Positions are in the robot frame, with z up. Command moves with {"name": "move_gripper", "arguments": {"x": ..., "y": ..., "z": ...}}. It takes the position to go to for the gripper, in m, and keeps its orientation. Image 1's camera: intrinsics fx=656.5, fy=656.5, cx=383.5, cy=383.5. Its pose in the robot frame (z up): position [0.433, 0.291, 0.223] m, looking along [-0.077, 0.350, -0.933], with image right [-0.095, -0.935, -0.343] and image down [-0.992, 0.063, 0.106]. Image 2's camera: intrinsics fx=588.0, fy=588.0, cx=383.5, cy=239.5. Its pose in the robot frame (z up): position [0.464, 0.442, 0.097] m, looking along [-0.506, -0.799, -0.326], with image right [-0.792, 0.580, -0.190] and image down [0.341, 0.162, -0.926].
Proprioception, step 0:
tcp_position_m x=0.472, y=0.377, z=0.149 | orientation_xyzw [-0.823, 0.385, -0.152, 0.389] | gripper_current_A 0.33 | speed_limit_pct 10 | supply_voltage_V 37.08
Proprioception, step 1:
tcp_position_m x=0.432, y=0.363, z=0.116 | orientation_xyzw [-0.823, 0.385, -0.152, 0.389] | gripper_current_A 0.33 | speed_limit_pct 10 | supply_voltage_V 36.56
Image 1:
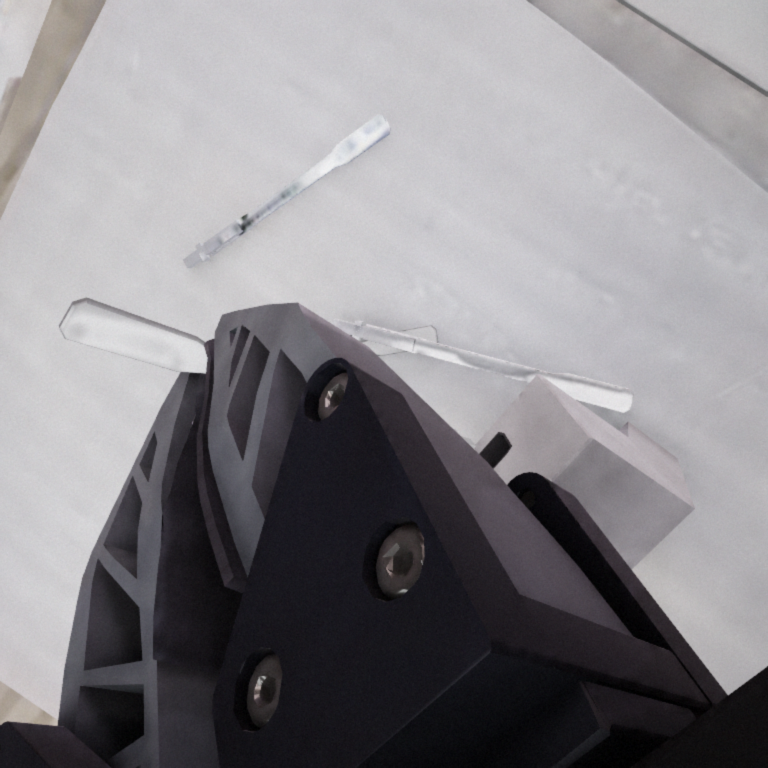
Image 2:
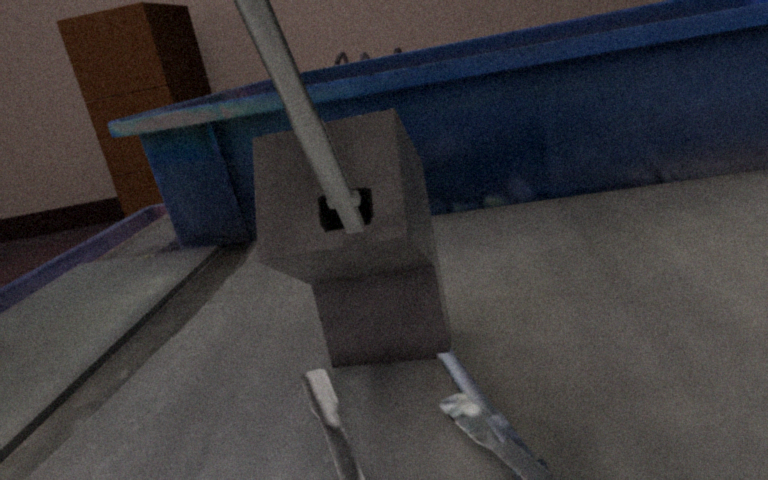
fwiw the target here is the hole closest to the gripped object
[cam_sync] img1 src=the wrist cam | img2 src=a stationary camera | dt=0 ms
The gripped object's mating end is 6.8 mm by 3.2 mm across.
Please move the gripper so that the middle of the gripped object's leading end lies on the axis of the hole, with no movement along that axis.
{"name": "move_gripper", "arguments": {"x": 0.432, "y": 0.359, "z": 0.121}}
